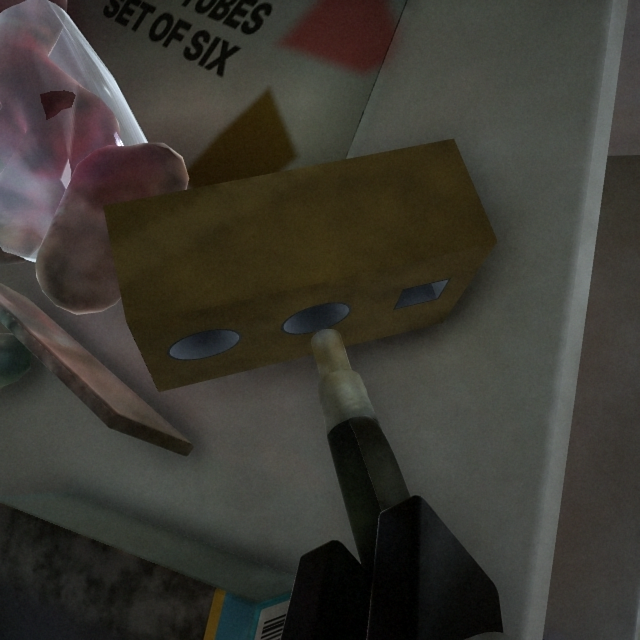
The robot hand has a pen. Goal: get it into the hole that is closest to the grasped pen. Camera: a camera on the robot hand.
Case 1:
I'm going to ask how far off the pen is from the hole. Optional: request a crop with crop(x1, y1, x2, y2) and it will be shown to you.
crop(130, 250, 370, 490)
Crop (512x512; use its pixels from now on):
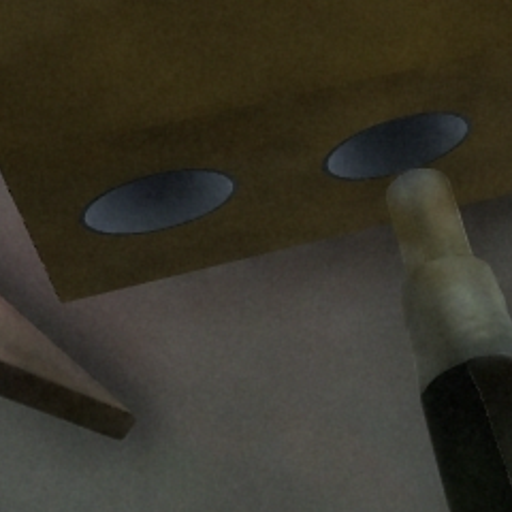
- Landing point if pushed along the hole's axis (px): [403, 145]
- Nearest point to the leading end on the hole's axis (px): [410, 189]
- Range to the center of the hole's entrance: 13.8 cm
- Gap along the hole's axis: 4.4 mm
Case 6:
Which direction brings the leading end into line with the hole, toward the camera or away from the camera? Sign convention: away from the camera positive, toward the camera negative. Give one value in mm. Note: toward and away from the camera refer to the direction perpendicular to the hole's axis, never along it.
0.1
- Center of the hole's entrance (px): [397, 147]
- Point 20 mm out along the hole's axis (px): [459, 346]
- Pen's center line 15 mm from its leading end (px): [458, 317]
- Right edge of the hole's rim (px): [466, 126]
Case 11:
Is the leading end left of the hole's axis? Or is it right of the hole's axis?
Right
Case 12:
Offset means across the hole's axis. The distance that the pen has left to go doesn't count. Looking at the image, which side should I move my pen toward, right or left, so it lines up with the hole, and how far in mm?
Left, 0.6 mm
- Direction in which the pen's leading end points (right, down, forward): [-0.23, -0.73, 0.64]
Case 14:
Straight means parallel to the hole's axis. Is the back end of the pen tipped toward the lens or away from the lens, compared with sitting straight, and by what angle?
Toward the lens, 20°
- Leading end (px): [416, 187]
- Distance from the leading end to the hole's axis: 0.6 mm
